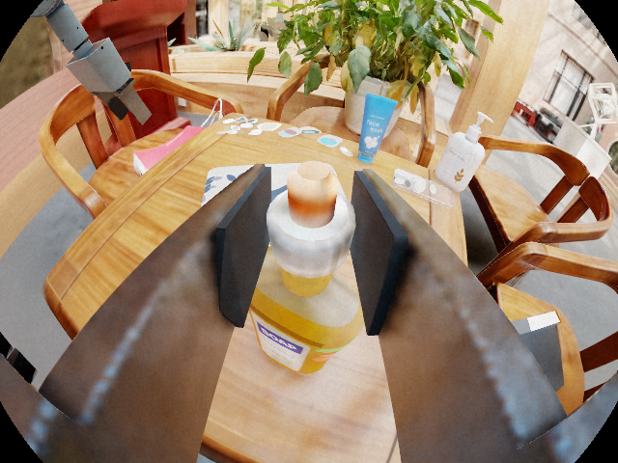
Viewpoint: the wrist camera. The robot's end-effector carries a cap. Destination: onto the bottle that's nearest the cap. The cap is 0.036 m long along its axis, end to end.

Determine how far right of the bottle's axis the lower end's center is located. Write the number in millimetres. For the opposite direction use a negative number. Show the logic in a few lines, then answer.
Lower end at [310, 243], bottle at [308, 259]
Gap along the axis ≈ 19.4 mm
Pushed straight on, it lands at [305, 268]
Its miss has a component of 1.3 px left
Scale that way ≈ 2.14 px/mm
Offset = 1.3 / 2.14 = 0.6 mm
Answer: -0.6

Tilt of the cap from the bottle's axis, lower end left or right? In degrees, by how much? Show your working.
Lower end at [310, 243]
30 mm back along its center line: [312, 186]
If it were straight, that would be at [320, 184]
The difference has a component of 7.5 px left
At about 3.29 px/mm, that's 7.5 / 3.29 = 2.3 mm
Its top leans asin(2.3 / 30) = 4° that way, so its lower end points right
Answer: 4° right

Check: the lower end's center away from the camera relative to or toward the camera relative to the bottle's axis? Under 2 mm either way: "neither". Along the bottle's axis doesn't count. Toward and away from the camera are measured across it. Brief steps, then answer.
Lower end at [310, 243], bottle at [308, 259]
Gap along the axis ≈ 19.4 mm
Pushed straight on, it lands at [305, 268]
Its miss has a component of 9.5 px toward the camera
Scale that way ≈ 1.79 px/mm
Offset = 9.5 / 1.79 = 5.3 mm
Answer: toward

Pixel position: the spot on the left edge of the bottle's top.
[282, 254]

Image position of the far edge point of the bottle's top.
[312, 239]

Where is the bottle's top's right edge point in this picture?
[335, 264]

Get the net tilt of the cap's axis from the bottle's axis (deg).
5
